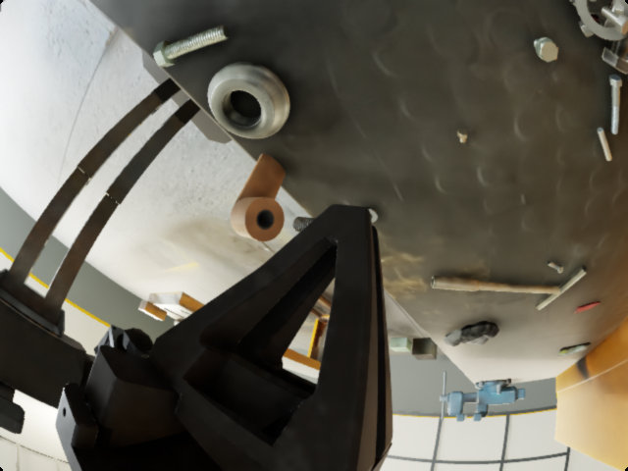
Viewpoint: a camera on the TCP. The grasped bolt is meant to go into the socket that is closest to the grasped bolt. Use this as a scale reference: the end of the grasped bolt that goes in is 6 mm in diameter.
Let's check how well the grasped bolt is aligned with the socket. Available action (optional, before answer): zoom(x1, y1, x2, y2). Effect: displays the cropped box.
zoom(220, 180, 320, 280)
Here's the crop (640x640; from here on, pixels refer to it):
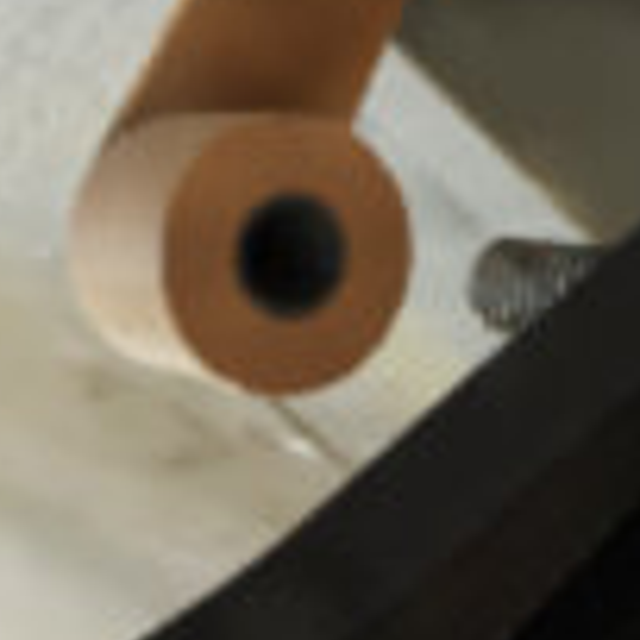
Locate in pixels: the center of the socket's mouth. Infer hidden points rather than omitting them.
[291, 255]
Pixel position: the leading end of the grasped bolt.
[489, 284]
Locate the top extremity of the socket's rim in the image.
[298, 201]
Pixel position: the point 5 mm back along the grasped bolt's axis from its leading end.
[557, 290]
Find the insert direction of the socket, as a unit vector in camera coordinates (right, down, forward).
[-0.60, -0.11, 0.79]
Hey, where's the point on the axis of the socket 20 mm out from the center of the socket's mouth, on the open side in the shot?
[422, 273]
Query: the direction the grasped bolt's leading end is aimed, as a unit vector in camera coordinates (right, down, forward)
[-0.85, -0.10, 0.52]
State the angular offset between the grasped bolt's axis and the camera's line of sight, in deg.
55°
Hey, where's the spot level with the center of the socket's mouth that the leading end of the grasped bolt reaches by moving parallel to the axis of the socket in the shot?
[253, 252]
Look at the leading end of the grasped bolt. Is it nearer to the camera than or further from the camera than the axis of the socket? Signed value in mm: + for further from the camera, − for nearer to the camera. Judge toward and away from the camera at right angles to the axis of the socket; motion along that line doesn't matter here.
-3.4
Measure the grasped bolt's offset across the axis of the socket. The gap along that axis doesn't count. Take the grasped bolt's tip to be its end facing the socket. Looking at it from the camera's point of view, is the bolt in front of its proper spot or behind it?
front
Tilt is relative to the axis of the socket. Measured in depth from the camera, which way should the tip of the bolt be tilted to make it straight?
Away from the camera
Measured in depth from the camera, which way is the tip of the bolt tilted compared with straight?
Toward the camera
